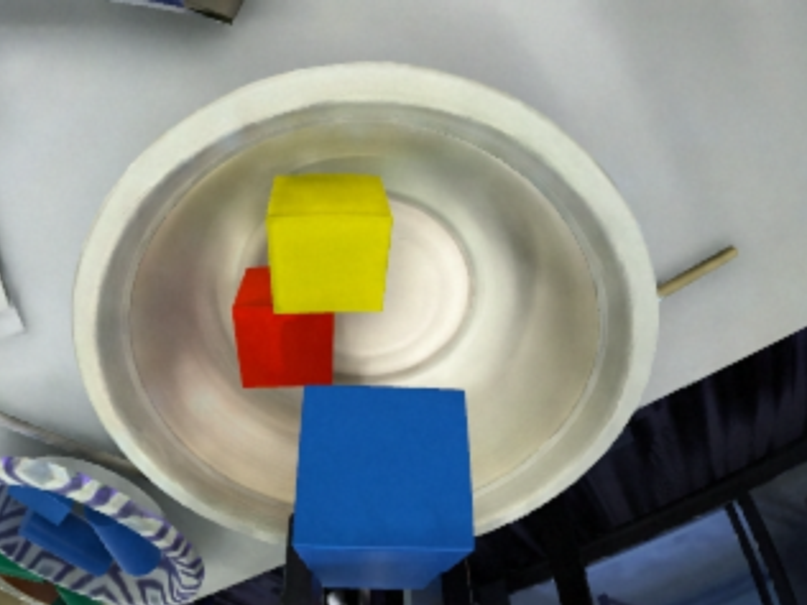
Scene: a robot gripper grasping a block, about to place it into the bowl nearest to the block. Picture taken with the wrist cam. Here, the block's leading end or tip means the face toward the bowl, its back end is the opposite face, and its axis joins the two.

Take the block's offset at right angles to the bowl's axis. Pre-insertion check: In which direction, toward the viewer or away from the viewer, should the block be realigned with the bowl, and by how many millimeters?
Toward the viewer, 5.0 mm
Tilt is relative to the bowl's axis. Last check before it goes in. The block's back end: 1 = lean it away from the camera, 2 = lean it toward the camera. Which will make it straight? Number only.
2
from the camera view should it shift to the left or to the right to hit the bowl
to the left
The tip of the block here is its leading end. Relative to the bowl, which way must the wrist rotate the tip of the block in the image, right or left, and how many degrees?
Left, 2 degrees
